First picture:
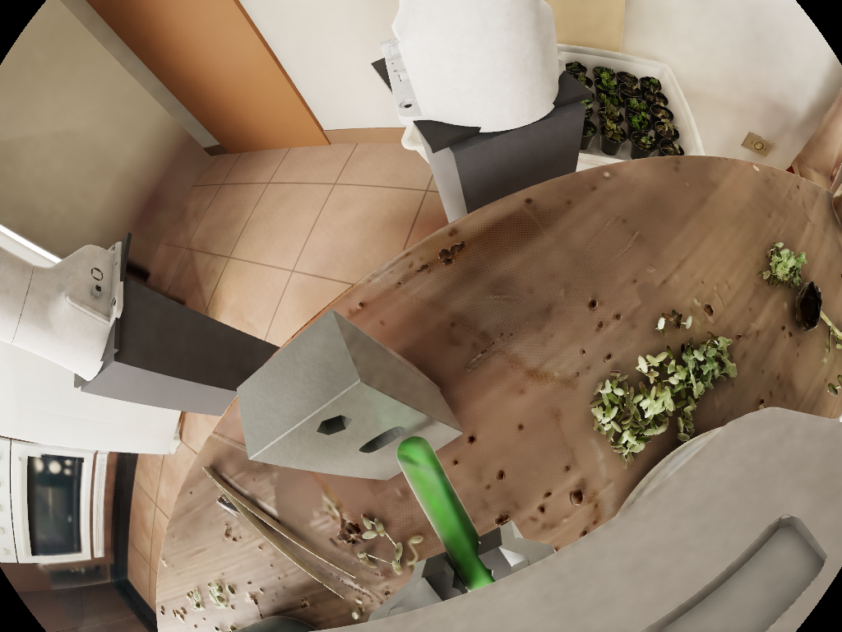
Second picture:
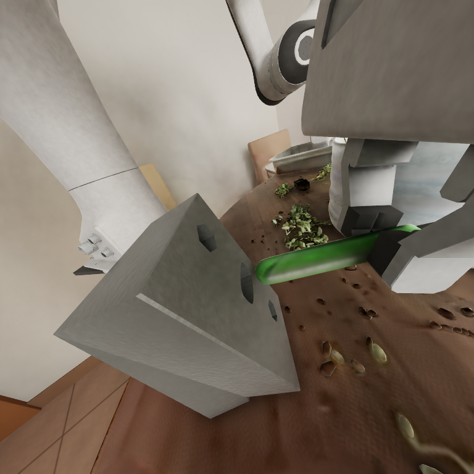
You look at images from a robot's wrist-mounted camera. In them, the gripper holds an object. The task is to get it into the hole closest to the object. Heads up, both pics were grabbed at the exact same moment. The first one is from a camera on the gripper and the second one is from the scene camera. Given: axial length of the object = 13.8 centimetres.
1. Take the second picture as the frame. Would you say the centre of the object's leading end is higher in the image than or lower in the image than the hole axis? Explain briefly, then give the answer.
Leading end at (256, 273), hole at (247, 281)
Gap along the axis ≈ 3.2 mm
Pushed straight in, it lands at (251, 275)
Its miss has a component of 4.3 px toward the top of the picture
Scale that way ≈ 1.96 px/mm
Offset = 4.3 / 1.96 = 2.2 mm
Answer: higher
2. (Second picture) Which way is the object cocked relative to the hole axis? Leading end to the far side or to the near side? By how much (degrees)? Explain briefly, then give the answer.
Leading end at (256, 273)
50 mm back along its center line: (359, 249)
If it were straight, that would be at (354, 235)
The difference has a component of 2.2 px to the far side
At about 0.76 px/mm, that's 2.2 / 0.76 = 2.9 mm
Its tail end leans asin(2.9 / 50) = 3° that way, so its leading end points to the near side
Answer: near side, 3°
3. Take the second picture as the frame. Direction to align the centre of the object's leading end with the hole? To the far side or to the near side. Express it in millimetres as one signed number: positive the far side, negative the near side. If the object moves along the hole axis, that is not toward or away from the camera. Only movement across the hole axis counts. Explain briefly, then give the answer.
The second picture: leading end at (256, 273), hole at (247, 281)
The first picture: leading end at (407, 439), hole at (382, 440)
Let g be the gap along the axis, d the offset away from the second picture's camera, and s the offset downward in the second picture
s ≈ -2.2 mm
In the second picture it looks 6.4 mm out along the axis: 0.93 g + 0.36 d + 0.01 s = 6.4
In the first picture it looks 9.5 mm across the axis (right is positive): 0.91 d - 0.41 s = 9.5
Solving: g = 3.2 mm, d = 9.4 mm
Answer: -9.4
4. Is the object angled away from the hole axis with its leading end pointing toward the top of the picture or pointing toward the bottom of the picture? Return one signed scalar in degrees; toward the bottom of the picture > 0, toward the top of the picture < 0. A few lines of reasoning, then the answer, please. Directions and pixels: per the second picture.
Leading end at (256, 273)
50 mm back along its center line: (359, 249)
If it were straight, that would be at (354, 235)
The difference has a component of 16.0 px toward the bottom of the picture
At about 2.34 px/mm, that's 16.0 / 2.34 = 6.8 mm
Its tail end leans asin(6.8 / 50) = 8° that way, so its leading end points toward the top of the picture
Answer: -8
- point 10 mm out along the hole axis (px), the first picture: (392, 461)
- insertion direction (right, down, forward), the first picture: [-0.43, -0.67, 0.61]
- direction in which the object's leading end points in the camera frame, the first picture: [-0.43, -0.76, 0.49]
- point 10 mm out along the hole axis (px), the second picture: (265, 274)
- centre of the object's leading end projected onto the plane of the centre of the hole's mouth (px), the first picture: (404, 432)
